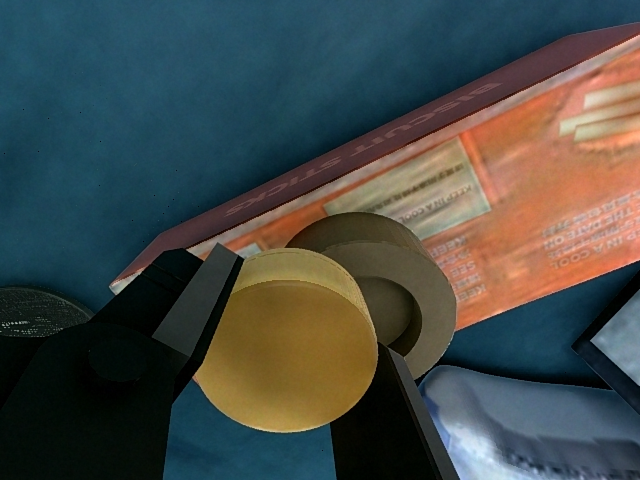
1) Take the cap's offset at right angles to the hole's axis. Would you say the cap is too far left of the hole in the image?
Yes
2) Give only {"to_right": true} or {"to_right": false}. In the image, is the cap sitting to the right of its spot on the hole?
{"to_right": false}
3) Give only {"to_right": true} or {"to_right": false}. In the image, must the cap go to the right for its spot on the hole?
{"to_right": true}
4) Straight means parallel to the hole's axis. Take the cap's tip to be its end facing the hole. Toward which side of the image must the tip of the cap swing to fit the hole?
Right
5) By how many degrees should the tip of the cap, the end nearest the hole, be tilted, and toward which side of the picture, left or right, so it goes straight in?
2.1° to the right
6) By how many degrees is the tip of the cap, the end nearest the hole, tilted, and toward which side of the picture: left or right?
2.1° to the left
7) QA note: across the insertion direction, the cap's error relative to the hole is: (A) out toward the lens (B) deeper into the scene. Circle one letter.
A
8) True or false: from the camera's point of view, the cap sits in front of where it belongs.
True
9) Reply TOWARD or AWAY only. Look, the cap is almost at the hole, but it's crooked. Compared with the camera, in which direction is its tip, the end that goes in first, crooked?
AWAY
